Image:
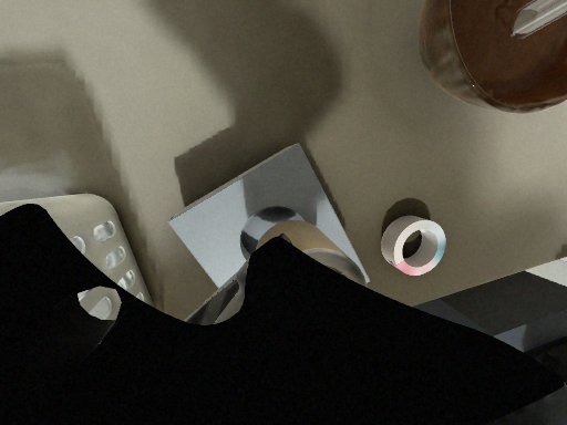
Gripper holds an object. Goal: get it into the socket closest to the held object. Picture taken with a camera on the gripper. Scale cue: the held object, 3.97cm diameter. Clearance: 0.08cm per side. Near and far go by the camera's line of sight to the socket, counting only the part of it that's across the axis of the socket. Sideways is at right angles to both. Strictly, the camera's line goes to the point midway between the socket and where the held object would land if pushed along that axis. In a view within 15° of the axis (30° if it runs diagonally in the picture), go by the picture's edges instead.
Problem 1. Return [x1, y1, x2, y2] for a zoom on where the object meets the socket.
[210, 180, 360, 330]
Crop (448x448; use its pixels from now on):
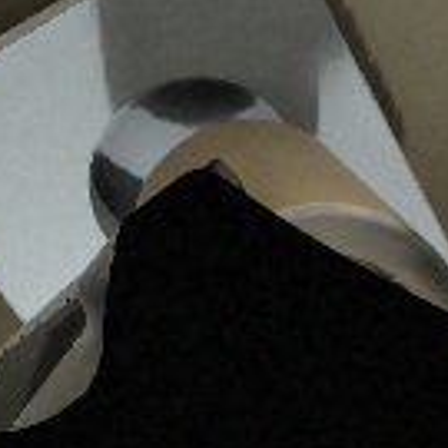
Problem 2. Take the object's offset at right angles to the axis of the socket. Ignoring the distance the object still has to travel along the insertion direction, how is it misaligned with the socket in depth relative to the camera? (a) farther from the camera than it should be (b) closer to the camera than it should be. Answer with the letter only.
a
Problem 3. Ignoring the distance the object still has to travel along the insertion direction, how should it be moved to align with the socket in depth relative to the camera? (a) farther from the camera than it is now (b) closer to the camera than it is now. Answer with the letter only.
b
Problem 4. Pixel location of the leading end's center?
(247, 230)
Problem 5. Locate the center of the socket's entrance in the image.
(196, 181)
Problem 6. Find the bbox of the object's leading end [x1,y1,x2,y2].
[132, 119, 357, 334]
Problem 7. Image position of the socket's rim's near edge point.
(149, 88)
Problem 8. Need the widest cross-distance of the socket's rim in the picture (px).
212 px
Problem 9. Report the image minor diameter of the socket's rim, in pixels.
197 px
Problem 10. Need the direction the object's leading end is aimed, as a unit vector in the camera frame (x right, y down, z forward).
[-0.15, -0.21, 0.97]
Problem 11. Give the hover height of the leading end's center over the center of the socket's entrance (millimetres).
17.8 mm
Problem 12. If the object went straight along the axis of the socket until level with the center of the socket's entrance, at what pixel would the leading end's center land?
(227, 194)
